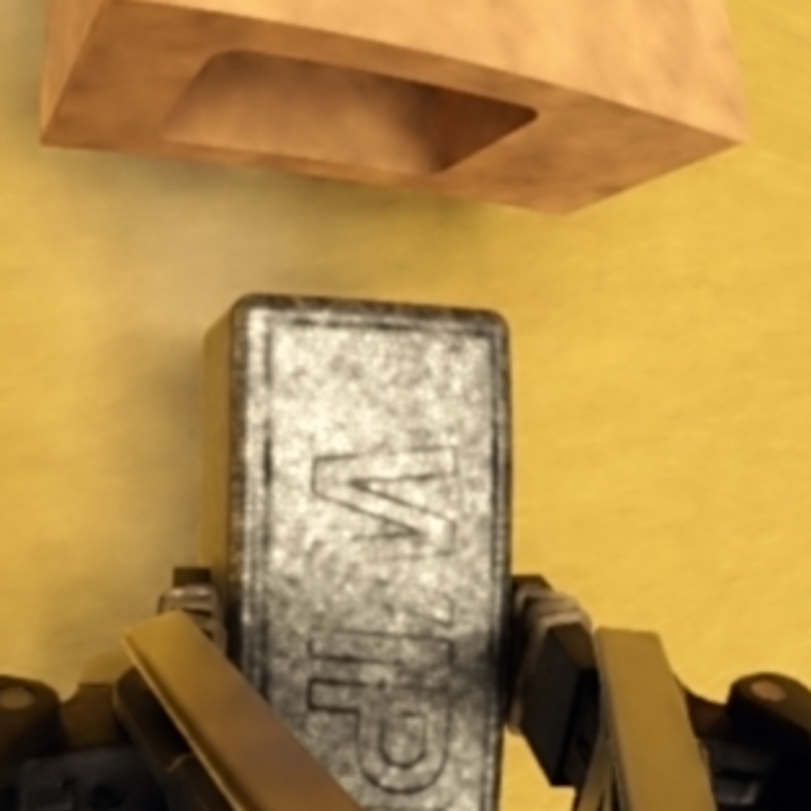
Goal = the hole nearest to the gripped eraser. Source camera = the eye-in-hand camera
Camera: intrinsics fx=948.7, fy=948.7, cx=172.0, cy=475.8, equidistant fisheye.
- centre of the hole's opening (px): (345,120)
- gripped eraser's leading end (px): (352,313)
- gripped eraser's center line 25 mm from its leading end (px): (353,452)
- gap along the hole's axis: 23.5 mm
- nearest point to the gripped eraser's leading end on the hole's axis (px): (351,268)
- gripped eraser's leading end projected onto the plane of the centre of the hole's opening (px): (347,189)
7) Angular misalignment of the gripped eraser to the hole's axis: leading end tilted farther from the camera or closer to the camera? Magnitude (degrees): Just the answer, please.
0.4° farther
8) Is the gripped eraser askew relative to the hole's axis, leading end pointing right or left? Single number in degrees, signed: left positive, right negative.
-0.6
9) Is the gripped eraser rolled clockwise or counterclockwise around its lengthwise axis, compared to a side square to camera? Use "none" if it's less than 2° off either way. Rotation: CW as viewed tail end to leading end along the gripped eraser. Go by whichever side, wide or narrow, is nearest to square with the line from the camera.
clockwise
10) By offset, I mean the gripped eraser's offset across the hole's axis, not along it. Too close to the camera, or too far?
Too far.
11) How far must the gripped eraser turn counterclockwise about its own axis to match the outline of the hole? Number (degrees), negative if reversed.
-8.0
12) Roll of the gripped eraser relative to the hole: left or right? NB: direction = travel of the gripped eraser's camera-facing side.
left
